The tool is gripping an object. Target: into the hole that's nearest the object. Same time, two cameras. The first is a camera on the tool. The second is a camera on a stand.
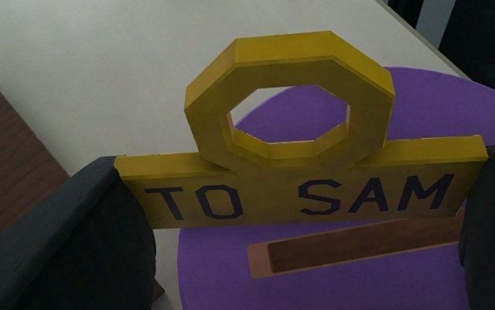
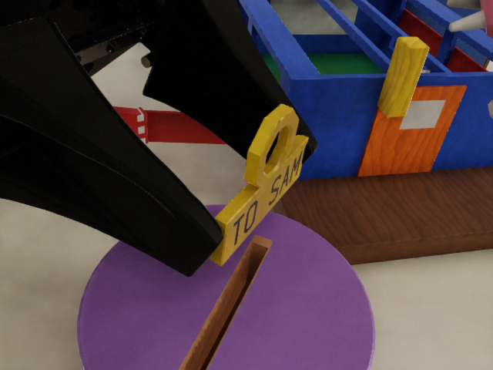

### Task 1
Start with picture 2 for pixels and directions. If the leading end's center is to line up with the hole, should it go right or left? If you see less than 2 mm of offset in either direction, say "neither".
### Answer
Left

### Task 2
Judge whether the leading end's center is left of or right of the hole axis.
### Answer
Right

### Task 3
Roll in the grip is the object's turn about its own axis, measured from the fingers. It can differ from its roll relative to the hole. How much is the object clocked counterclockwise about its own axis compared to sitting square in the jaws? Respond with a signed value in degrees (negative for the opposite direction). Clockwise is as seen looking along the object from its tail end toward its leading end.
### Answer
0

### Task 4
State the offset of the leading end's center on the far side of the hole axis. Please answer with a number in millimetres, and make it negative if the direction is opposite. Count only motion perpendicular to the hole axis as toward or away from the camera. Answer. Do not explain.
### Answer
19.4

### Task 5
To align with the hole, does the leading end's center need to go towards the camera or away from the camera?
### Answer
Towards

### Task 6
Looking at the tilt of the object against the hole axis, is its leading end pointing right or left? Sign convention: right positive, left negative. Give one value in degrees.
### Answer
-2

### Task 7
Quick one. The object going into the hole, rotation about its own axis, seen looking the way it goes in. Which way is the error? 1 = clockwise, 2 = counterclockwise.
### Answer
1

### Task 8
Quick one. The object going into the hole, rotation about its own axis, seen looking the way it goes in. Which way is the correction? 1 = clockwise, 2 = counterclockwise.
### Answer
2

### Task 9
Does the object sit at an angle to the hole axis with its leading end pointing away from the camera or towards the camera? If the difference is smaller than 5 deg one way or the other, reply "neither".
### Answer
neither

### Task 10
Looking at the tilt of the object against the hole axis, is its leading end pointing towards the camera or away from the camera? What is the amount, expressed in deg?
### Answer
Away, 1 deg
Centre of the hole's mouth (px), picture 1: (397, 235)
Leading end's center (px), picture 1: (295, 213)
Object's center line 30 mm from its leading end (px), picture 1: (286, 93)
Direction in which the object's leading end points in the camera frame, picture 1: [0.12, 0.55, 0.83]
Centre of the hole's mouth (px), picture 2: (230, 300)
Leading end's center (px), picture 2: (259, 213)
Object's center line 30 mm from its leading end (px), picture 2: (274, 134)
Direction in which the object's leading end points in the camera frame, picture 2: [-0.12, 0.76, 0.64]
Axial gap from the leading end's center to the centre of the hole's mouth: 19.9 mm
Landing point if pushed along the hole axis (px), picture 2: (253, 256)
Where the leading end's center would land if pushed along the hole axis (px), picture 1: (298, 254)

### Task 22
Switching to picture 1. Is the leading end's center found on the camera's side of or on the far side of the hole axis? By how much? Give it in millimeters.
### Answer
Camera's side, 8.5 mm

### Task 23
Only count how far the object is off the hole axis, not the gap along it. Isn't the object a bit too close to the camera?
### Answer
Yes
